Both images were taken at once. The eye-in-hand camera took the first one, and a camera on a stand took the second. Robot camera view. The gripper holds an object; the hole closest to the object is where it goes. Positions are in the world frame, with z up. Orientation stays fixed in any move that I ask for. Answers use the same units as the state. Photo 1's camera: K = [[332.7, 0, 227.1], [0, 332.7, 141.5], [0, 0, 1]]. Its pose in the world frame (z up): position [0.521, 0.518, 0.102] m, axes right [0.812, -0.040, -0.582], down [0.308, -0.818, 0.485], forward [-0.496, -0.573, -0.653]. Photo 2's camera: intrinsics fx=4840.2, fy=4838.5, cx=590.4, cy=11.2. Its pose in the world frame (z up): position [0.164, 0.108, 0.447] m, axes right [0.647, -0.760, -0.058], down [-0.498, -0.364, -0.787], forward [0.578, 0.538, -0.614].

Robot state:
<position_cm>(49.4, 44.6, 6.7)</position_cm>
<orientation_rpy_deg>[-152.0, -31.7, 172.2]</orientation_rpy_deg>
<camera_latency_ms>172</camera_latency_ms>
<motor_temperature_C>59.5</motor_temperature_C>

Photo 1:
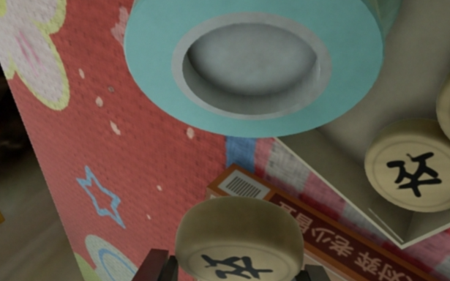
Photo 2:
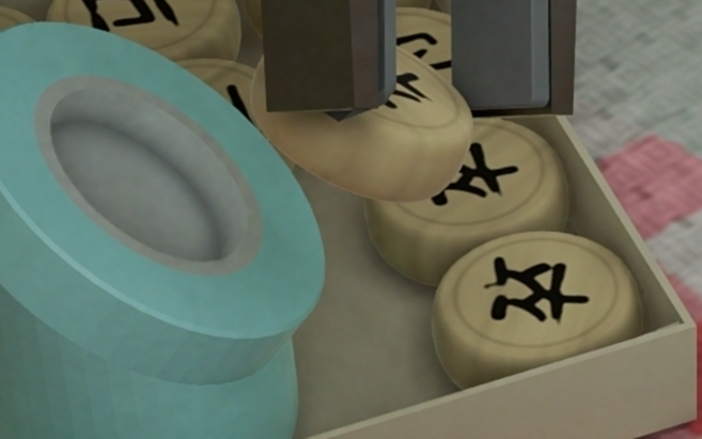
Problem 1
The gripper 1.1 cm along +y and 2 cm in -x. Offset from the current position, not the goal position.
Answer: (-2.0, 1.1, 0.0)
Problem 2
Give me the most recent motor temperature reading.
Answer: 59.5 C
